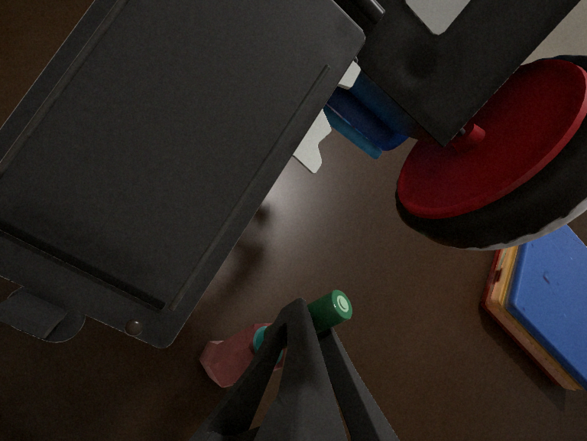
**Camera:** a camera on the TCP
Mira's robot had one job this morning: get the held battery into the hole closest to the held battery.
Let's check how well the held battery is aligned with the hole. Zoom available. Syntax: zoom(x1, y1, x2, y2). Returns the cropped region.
zoom(240, 280, 350, 390)
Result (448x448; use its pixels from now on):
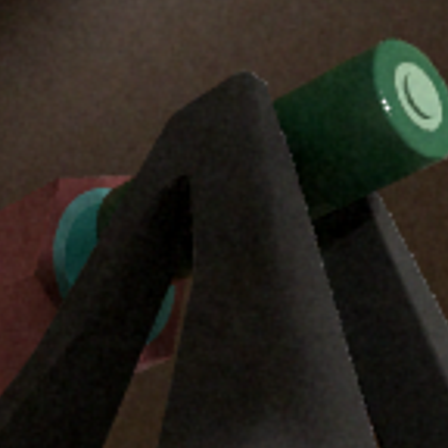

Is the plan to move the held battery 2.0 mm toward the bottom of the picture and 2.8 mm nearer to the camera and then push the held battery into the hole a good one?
Yes. It's already straight, so go ahead.
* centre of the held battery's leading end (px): (134, 239)
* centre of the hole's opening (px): (116, 266)
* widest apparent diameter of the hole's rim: 136 px
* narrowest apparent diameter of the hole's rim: 96 px
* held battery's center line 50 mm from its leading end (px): (423, 93)
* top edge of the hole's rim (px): (92, 203)
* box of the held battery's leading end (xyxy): [92, 186, 174, 295]
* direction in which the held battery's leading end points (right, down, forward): [-0.68, 0.53, 0.51]
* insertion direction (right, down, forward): [-0.67, 0.52, 0.53]
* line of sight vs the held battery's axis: 44 degrees
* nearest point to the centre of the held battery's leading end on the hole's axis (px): (126, 261)
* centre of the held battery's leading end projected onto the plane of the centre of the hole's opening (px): (124, 244)
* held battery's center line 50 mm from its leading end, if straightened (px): (421, 98)
